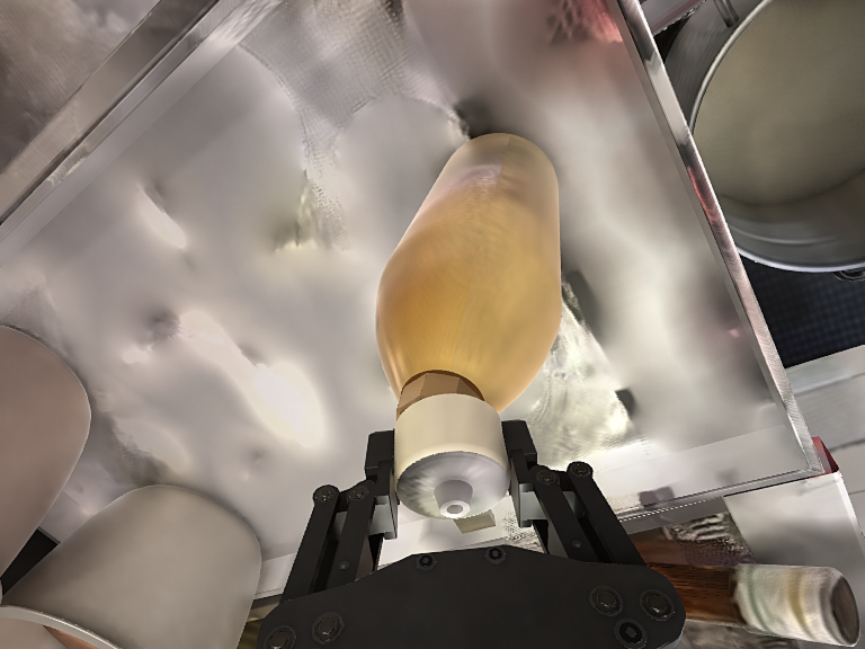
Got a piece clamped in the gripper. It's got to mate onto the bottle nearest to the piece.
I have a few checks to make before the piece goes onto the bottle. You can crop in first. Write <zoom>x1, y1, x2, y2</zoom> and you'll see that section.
<zoom>350, 300, 590, 540</zoom>
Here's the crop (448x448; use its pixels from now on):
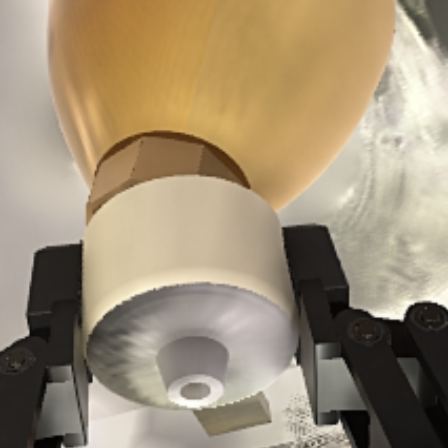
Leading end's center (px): (182, 242)
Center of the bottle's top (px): (159, 240)
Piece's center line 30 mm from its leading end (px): (194, 386)
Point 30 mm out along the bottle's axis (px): (128, 365)
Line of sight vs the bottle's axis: 45 degrees
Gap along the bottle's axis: 5.8 mm
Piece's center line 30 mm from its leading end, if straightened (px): (153, 374)
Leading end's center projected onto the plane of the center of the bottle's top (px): (187, 220)
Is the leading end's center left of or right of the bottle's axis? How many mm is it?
Right, 4.3 mm
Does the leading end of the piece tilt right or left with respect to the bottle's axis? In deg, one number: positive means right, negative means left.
-13
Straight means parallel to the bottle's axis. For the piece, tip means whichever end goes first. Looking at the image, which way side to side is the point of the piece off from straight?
Left
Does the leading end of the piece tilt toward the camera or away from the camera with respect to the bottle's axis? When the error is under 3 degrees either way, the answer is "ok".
ok
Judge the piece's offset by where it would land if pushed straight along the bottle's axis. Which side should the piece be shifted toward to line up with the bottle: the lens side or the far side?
the far side
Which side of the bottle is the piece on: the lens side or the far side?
the lens side
